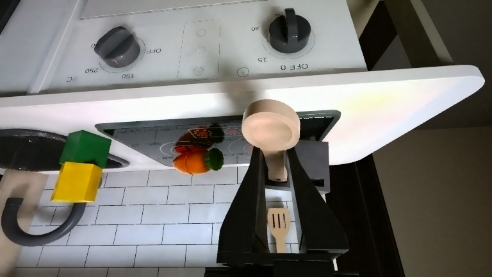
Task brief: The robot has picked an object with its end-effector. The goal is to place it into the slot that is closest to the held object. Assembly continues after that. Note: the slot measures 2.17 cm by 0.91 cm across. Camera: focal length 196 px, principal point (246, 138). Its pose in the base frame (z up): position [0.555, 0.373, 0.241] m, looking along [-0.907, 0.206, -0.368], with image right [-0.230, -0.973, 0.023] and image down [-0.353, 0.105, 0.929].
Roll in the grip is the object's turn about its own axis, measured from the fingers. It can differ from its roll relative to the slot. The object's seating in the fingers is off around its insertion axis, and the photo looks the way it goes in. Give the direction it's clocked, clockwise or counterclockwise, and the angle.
clockwise, 9°
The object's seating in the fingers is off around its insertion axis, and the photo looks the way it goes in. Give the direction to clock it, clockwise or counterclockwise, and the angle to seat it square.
counterclockwise, 9°
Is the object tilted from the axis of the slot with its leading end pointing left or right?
Right
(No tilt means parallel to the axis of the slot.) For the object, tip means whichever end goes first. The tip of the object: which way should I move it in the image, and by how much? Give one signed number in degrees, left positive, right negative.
5°
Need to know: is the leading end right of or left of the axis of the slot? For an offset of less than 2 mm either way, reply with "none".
none
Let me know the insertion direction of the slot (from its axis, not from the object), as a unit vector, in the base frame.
[-0.99, 0.14, 0.00]
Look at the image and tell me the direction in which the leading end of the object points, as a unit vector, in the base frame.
[-1.00, 0.06, 0.08]
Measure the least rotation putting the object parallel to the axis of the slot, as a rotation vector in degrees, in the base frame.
[-1, -4, -5]
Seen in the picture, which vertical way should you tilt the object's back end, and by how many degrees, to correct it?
Down, 4°
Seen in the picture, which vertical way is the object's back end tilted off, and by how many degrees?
Up, 4°
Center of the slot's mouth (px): (278, 178)
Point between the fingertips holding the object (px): (273, 137)
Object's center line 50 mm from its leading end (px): (276, 165)
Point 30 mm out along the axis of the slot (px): (279, 173)
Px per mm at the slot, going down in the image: 0.8
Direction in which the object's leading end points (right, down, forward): [0.18, 0.43, 0.89]
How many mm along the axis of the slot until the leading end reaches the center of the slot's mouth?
Unclear from nearly end-on: roughly 0 to 21 mm. A side view would help.
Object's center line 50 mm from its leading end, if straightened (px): (281, 168)
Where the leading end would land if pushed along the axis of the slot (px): (278, 178)
